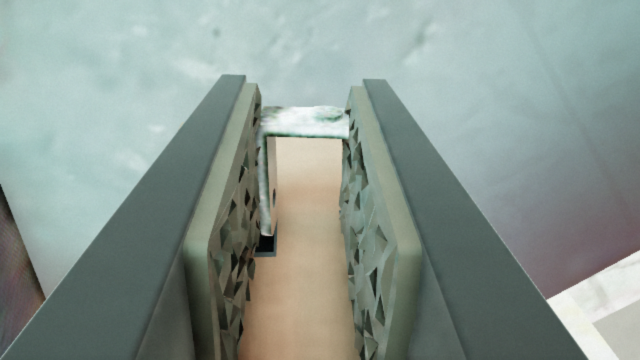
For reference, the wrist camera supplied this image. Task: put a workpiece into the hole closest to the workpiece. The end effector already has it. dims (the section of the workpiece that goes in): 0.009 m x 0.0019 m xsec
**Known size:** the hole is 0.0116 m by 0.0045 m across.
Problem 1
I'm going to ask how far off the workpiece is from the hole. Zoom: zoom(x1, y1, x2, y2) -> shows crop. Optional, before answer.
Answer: zoom(170, 70, 380, 280)
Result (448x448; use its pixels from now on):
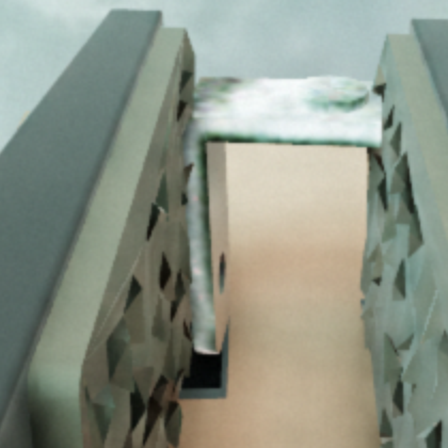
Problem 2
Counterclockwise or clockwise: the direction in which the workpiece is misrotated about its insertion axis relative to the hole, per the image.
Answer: clockwise
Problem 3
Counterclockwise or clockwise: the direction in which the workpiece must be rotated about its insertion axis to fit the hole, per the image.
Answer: counterclockwise
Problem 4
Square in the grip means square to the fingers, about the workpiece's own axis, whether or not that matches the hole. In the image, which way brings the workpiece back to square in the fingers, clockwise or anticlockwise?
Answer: anticlockwise
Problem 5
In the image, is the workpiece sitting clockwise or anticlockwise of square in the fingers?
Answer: clockwise
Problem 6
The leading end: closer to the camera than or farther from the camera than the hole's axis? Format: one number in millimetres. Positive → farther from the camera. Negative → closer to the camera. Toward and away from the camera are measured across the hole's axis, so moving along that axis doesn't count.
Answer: 0
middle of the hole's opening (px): (196, 347)
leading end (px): (214, 333)
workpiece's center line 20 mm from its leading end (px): (203, 121)
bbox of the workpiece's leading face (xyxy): [194, 304, 231, 364]
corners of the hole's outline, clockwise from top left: (175, 311), (224, 310), (220, 388), (165, 389)
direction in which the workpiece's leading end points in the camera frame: [-0.01, 0.88, 0.48]
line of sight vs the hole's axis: 54°
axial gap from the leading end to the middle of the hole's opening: 1 mm
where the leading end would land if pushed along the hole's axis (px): (214, 345)
